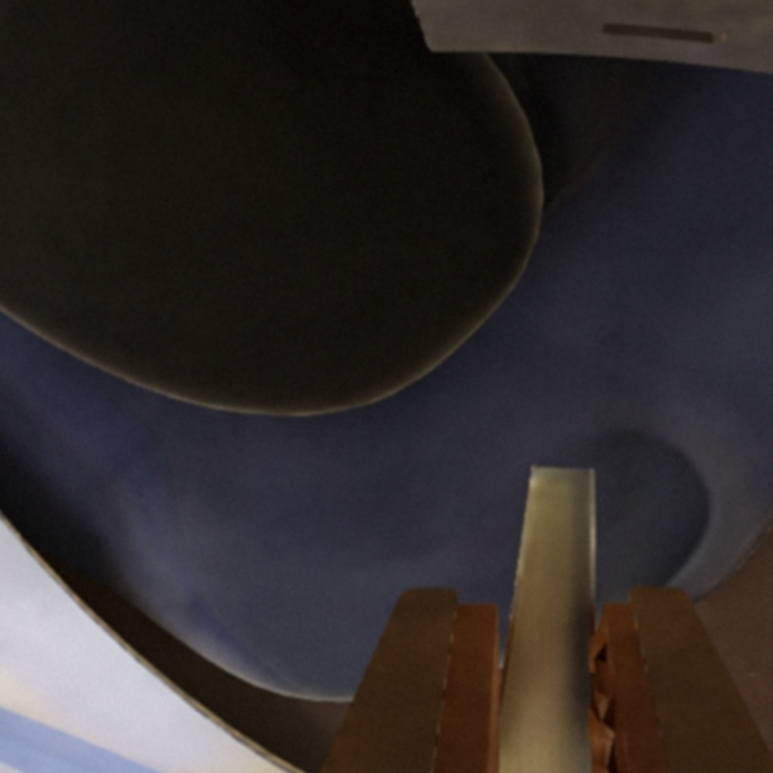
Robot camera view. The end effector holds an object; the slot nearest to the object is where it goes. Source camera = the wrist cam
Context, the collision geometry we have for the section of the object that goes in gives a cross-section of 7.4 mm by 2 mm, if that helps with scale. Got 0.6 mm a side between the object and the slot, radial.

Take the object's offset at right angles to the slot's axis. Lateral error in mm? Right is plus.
-5.8 mm
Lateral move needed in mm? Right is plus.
5.8 mm
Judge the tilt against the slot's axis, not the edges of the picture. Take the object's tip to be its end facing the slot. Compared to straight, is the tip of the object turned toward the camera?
No
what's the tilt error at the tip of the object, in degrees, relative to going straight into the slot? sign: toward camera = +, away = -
-9.4°
